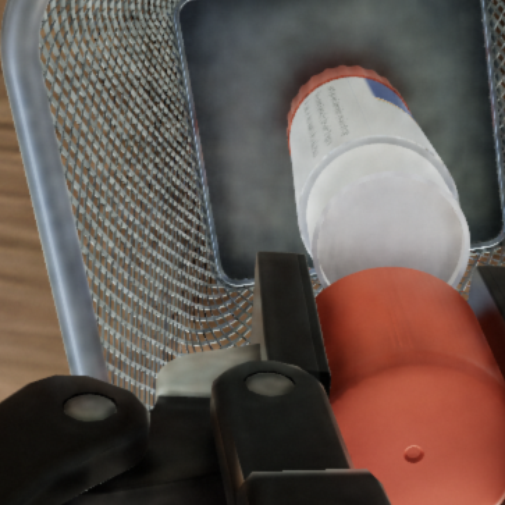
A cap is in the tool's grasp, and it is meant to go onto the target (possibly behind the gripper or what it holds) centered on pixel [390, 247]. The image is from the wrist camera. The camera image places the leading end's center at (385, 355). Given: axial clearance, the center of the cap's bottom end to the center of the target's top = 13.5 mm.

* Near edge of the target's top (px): (367, 174)
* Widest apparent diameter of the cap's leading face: 195 px
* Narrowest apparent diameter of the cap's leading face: 171 px
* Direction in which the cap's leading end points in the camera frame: [0.01, -0.37, 0.93]
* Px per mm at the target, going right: 6.9
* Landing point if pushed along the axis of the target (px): (376, 321)
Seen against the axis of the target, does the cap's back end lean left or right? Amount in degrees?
0°
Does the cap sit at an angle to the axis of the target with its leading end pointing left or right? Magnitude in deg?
0°
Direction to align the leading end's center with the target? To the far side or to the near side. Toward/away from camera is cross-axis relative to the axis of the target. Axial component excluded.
Near side
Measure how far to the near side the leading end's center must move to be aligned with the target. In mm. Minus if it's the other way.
10.3
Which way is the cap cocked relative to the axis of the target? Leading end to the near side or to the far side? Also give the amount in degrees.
6° to the near side
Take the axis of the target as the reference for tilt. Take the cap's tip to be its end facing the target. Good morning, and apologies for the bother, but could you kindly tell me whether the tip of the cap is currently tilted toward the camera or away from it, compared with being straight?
Toward
